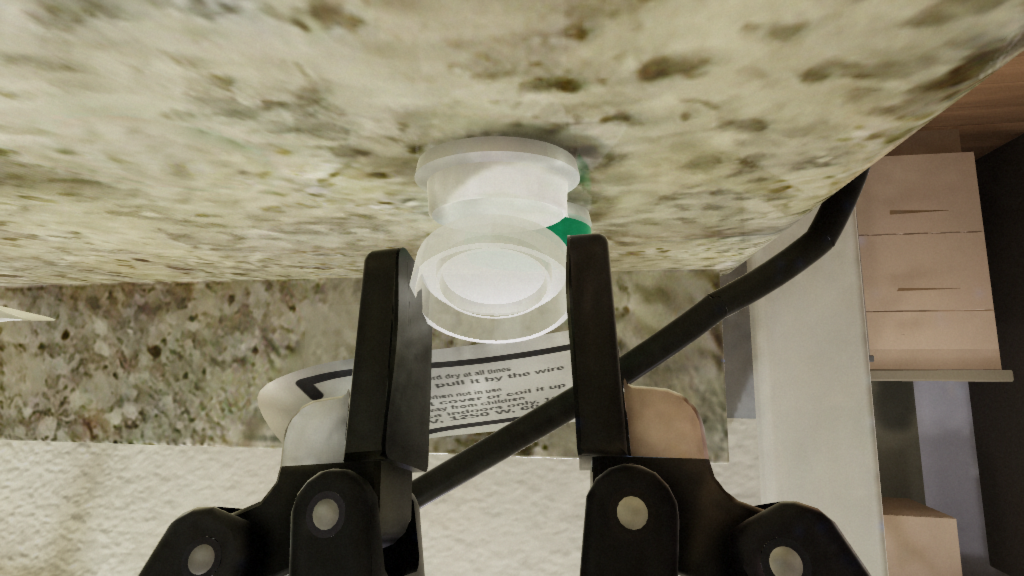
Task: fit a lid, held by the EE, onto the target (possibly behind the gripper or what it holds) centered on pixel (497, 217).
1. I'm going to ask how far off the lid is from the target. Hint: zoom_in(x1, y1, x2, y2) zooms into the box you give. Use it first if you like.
zoom_in(350, 80, 630, 360)
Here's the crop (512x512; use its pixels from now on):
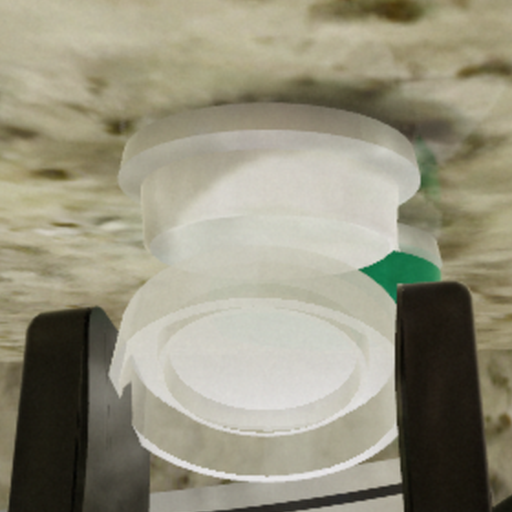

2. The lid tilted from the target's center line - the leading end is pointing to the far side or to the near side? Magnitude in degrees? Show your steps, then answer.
If it were straight, the lid would be seen about 80° from end-on
It's seen about 52° from end-on
Its tail end leans 80 - 52 = 28° to the near side, so its leading end points to the far side
Answer: 28 degrees to the far side

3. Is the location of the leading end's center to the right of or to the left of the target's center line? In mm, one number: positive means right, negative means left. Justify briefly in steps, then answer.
Leading end at (263, 346), target at (269, 251)
Gap along the axis ≈ 10.0 mm
Pushed straight on, it lands at (264, 256)
Its miss has a component of 5.1 px left
Scale that way ≈ 9.25 px/mm
Offset = 5.1 / 9.25 = 0.6 mm
Answer: -0.6

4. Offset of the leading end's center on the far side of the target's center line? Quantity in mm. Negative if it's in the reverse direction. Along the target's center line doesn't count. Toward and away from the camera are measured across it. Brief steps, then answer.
Leading end at (263, 346), target at (269, 251)
Gap along the axis ≈ 10.0 mm
Pushed straight on, it lands at (264, 256)
Its miss has a component of 5.9 px to the far side
Scale that way ≈ 2.54 px/mm
Offset = 5.9 / 2.54 = 2.3 mm
Answer: 2.3

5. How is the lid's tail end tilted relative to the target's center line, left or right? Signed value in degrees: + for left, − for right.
1

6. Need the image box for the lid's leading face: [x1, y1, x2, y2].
[119, 245, 407, 427]

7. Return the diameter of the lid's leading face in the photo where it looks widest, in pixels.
288

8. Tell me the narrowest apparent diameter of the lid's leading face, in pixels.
182

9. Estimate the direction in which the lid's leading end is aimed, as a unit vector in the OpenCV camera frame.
[0.01, -0.81, 0.59]

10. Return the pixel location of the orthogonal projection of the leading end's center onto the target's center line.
(268, 342)
